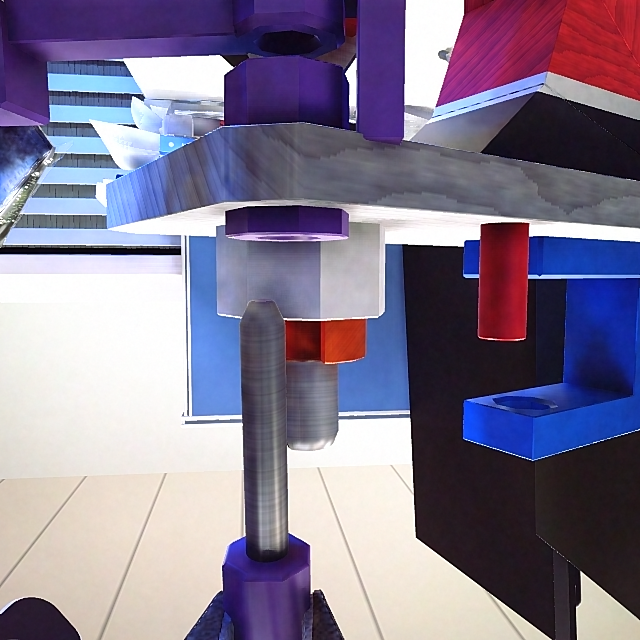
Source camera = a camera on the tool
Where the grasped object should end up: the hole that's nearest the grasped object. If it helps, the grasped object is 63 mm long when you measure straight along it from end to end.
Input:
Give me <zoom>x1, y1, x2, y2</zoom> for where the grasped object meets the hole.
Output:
<zoom>60, 220, 420, 580</zoom>
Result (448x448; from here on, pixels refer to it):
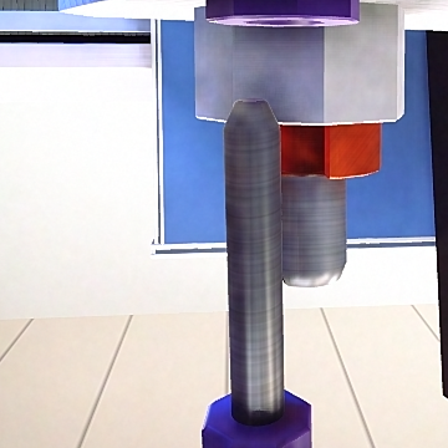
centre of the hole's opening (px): (284, 22)
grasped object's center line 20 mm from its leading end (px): (254, 256)
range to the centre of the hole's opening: 9.1 cm
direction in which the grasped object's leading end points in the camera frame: [0.00, -0.99, -0.17]
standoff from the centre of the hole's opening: 9.6 mm
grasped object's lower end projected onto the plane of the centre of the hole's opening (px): (250, 20)
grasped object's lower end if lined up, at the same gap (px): (284, 98)
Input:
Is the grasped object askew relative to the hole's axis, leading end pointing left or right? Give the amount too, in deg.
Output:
1 deg left
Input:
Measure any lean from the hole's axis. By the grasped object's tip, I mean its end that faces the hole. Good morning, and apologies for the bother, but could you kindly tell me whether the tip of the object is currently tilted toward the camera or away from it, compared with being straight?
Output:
Toward
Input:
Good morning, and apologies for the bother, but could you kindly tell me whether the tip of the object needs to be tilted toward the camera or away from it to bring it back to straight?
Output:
Away
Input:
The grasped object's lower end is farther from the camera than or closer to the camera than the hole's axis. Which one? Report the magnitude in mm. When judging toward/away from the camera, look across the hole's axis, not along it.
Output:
Can't tell exactly from this view: somewhere between 8.0 mm closer and 2.0 mm farther. I'd look again from closer, or from another side.
